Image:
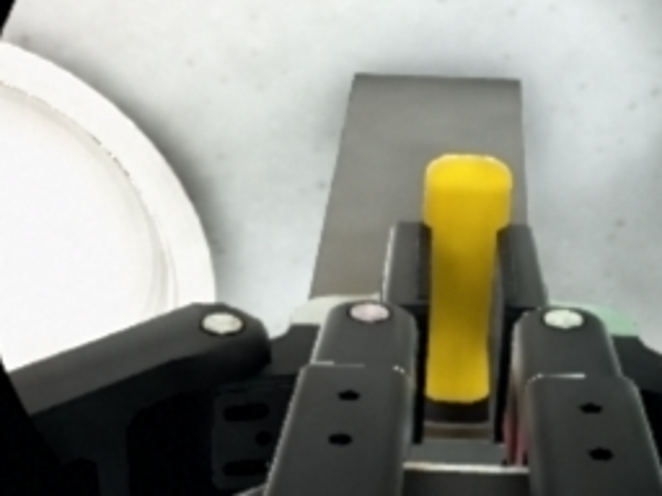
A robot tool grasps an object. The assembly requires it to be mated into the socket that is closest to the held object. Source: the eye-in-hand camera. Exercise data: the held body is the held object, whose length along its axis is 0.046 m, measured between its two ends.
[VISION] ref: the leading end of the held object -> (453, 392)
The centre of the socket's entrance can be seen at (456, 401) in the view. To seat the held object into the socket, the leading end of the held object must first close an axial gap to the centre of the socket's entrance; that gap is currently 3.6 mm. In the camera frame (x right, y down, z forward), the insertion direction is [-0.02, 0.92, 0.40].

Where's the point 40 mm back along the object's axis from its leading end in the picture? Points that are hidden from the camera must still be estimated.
(468, 192)

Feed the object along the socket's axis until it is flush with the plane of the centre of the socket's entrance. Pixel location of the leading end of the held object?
(452, 407)

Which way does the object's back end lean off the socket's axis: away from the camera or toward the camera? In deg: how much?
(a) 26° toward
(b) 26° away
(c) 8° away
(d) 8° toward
c

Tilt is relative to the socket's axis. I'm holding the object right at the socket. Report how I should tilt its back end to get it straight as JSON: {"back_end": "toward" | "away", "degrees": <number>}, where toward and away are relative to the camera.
{"back_end": "toward", "degrees": 8}

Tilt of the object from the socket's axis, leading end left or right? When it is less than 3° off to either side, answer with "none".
none

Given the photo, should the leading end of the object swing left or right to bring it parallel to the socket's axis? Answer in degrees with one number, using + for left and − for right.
-1

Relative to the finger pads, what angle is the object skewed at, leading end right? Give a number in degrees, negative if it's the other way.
0

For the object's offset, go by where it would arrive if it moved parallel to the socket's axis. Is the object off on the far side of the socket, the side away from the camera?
No

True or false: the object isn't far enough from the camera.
True

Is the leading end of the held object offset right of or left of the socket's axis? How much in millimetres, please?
left, 0.6 mm

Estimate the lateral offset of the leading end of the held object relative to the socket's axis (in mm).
1.7 mm
